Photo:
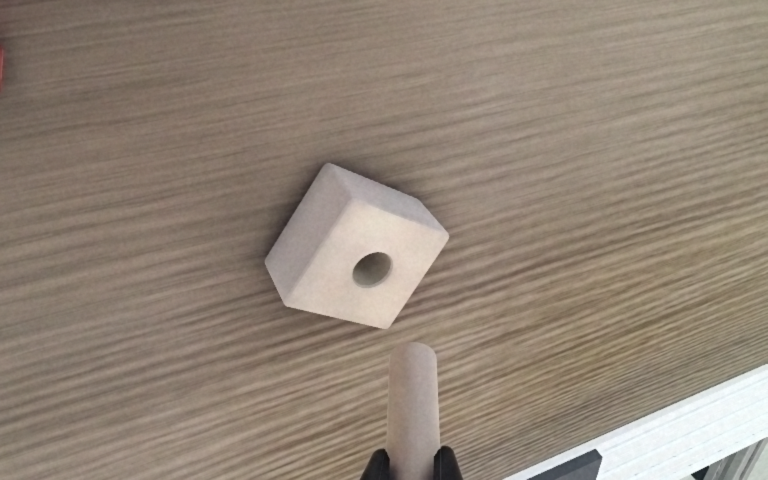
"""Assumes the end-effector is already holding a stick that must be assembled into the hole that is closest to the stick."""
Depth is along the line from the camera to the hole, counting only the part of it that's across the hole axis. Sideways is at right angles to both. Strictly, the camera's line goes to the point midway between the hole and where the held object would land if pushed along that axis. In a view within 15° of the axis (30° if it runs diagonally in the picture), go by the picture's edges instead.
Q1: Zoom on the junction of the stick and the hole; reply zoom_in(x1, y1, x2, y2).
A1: zoom_in(350, 170, 660, 480)
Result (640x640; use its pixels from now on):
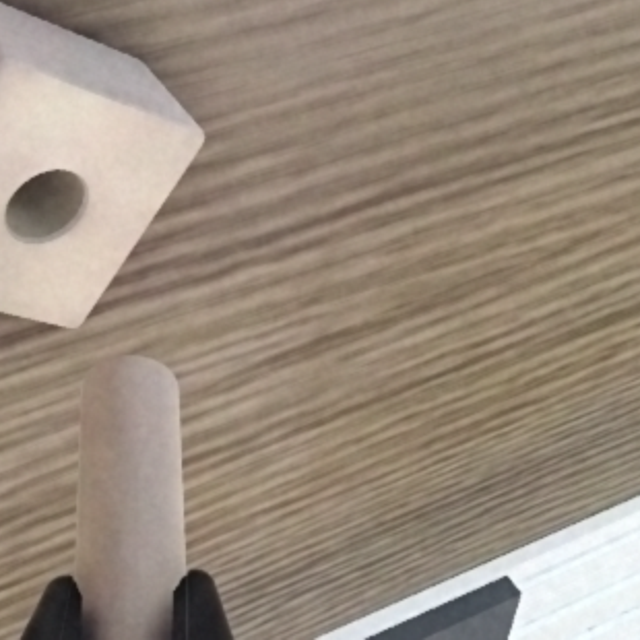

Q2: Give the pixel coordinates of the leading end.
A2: [129, 385]

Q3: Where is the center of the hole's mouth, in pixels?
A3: [48, 209]

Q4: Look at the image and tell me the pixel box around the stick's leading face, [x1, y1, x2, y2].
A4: [80, 352, 178, 417]

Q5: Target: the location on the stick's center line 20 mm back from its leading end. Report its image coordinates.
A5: [130, 575]

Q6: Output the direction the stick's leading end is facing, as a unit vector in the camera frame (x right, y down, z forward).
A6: [0.03, -0.63, 0.78]

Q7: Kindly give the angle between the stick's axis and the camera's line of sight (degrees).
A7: 49°

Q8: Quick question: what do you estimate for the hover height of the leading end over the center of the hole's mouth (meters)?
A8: 0.0263 m

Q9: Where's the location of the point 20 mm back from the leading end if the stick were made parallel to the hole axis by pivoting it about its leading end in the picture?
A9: [236, 552]

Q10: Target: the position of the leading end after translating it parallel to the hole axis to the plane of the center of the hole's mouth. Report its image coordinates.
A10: [21, 217]

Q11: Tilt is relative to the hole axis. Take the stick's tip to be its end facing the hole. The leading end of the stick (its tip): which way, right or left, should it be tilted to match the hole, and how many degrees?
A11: Left, 24°

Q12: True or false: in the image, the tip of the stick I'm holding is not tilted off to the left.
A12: True
